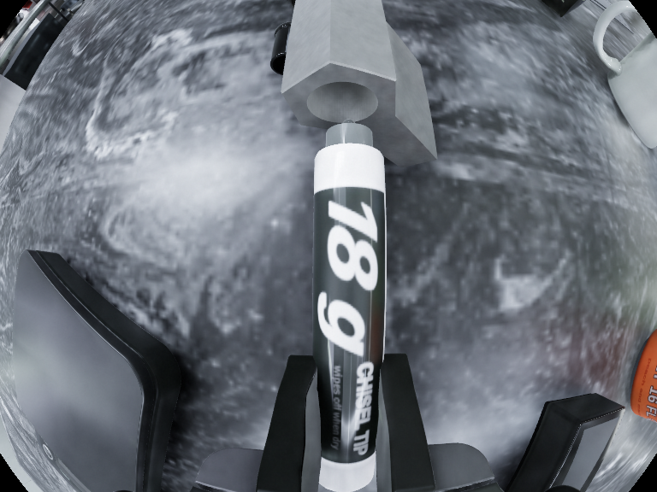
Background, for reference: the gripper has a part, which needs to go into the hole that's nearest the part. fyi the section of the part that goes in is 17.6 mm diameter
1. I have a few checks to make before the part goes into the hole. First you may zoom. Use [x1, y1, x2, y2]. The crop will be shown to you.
[140, 20, 470, 350]
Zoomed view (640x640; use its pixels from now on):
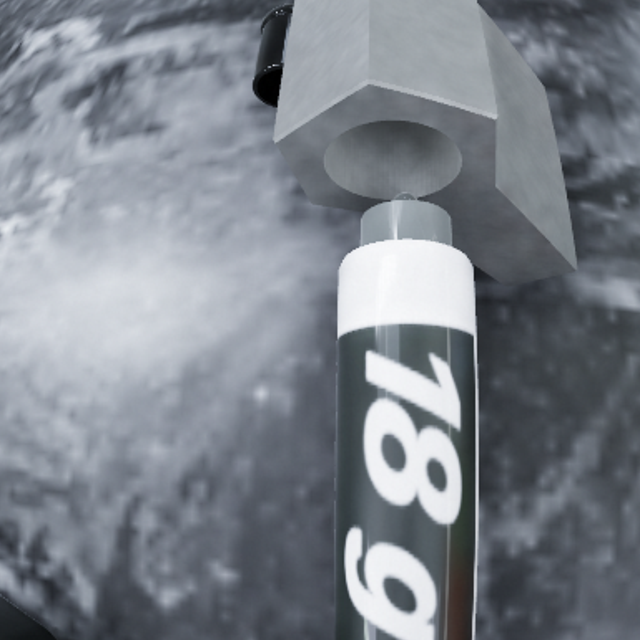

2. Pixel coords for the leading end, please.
(405, 194)

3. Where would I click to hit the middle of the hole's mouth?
(392, 164)

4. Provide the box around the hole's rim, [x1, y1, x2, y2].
[323, 120, 462, 199]

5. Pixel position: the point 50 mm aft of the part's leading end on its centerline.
(406, 566)

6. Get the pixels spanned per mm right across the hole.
7.5

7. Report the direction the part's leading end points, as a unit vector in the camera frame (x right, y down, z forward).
[0.01, -1.00, 0.06]

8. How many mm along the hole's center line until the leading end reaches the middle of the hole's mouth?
3 mm

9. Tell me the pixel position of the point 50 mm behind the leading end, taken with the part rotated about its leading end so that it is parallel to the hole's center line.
(405, 569)

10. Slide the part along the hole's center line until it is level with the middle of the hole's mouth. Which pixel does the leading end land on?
(404, 179)

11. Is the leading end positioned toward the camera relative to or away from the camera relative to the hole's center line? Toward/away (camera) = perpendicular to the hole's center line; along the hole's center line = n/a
away

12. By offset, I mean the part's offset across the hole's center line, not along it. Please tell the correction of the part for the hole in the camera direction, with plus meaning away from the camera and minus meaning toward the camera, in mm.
-4 mm

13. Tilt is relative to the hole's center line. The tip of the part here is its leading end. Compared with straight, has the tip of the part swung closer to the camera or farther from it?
closer
